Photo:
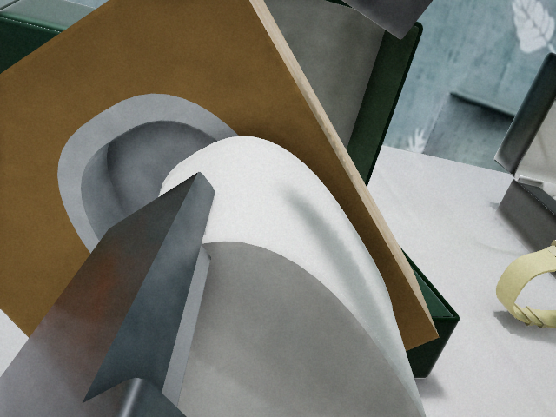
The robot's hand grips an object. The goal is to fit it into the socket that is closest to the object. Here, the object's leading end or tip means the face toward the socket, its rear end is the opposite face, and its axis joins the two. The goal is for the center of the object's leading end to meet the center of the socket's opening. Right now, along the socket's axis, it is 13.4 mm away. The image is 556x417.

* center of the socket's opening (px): (208, 256)
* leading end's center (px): (282, 270)
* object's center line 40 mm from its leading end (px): (285, 401)
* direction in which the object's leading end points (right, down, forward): [0.00, -0.45, 0.89]
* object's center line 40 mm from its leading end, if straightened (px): (281, 400)
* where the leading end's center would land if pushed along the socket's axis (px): (283, 242)
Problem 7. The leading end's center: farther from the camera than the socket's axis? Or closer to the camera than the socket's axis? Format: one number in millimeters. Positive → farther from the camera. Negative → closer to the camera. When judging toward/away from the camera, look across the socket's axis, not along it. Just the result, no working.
-7.1
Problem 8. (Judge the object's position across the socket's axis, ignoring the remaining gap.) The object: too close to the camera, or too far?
Too close
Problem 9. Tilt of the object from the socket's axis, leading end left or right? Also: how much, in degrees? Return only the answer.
left, 1°
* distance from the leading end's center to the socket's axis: 20.1 mm
